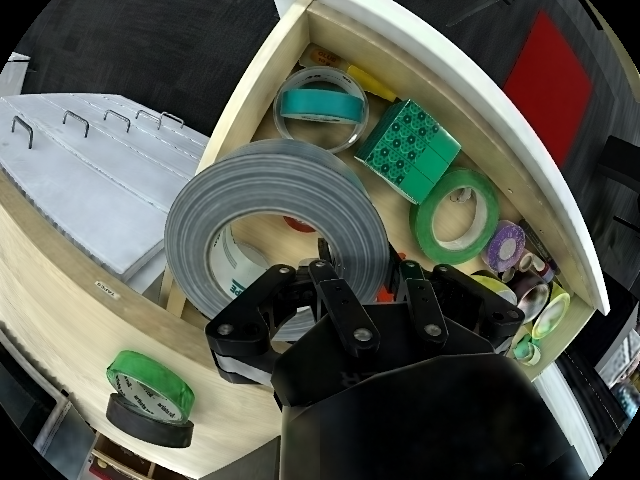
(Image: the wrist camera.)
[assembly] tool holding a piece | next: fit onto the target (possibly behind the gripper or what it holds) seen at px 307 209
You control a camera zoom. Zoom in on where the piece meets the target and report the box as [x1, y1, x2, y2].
[130, 90, 410, 370]
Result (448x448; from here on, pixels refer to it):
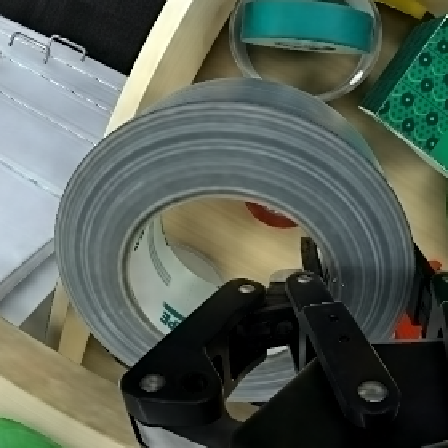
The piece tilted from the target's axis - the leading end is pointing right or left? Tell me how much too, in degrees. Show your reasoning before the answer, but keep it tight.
Leading end at [240, 227]
30 mm back along its center line: [232, 263]
If it were straight, that would be at [229, 255]
The difference has a component of 4.2 px right
At about 2.47 px/mm, that's 4.2 / 2.47 = 1.7 mm
Its rear end leans asin(1.7 / 30) = 3° that way, so its leading end points left
=> 3° left
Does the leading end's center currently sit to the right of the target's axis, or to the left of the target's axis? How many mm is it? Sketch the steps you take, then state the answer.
Leading end at [240, 227], target at [283, 191]
Gap along the axis ≈ 74.9 mm
Pushed straight on, it lands at [257, 183]
Its miss has a component of 27.7 px left
Scale that way ≈ 1.55 px/mm
Offset = 27.7 / 1.55 = 17.9 mm
=> 17.9 mm left
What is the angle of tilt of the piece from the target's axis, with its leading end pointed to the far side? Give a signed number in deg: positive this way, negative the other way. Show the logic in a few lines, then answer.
If it were straight, the piece would be seen about 24° from end-on
It's seen about 30° from end-on
Its rear end leans 30 - 24 = 6° to the far side, so its leading end points to the near side
=> -6
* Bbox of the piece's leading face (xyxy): [102, 78, 388, 332]
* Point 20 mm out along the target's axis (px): [282, 200]
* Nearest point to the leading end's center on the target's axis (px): [276, 237]
